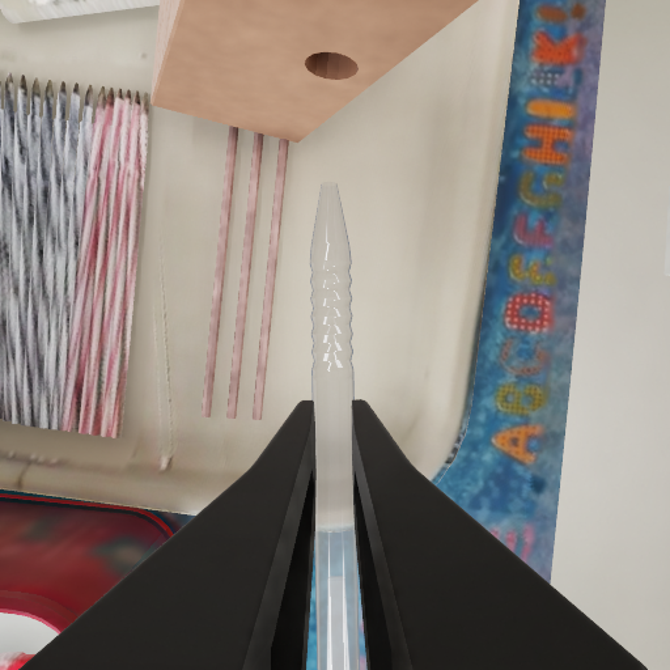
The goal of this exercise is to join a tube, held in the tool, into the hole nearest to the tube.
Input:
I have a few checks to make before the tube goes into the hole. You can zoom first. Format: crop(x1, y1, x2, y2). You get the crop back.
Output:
crop(150, 20, 460, 330)
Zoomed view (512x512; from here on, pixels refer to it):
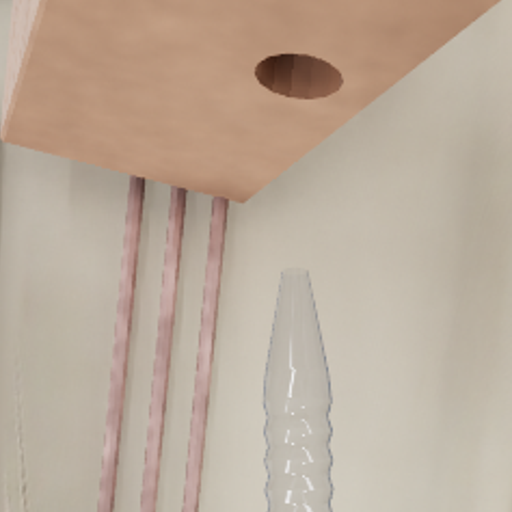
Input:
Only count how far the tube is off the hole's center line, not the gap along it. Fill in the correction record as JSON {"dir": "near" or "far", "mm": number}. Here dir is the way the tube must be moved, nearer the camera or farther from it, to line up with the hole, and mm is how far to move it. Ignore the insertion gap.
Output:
{"dir": "near", "mm": 4}
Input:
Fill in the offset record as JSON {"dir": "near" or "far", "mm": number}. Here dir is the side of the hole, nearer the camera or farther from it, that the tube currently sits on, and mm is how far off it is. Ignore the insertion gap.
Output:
{"dir": "far", "mm": 4}
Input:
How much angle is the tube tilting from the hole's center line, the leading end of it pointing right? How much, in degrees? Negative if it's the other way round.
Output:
-7
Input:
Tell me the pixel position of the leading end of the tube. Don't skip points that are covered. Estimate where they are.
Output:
(294, 271)
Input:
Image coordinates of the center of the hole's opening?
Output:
(298, 77)
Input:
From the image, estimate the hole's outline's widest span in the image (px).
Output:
88 px
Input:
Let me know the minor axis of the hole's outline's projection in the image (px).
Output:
44 px
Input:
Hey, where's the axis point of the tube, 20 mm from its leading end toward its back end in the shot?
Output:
(297, 417)
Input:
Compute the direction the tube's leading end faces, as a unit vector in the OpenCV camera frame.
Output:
[-0.02, -1.00, 0.00]
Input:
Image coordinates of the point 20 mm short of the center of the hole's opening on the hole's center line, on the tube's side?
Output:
(284, 228)
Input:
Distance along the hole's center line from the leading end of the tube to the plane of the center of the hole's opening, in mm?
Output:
24 mm
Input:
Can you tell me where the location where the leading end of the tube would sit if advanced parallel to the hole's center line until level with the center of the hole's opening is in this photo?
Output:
(312, 93)
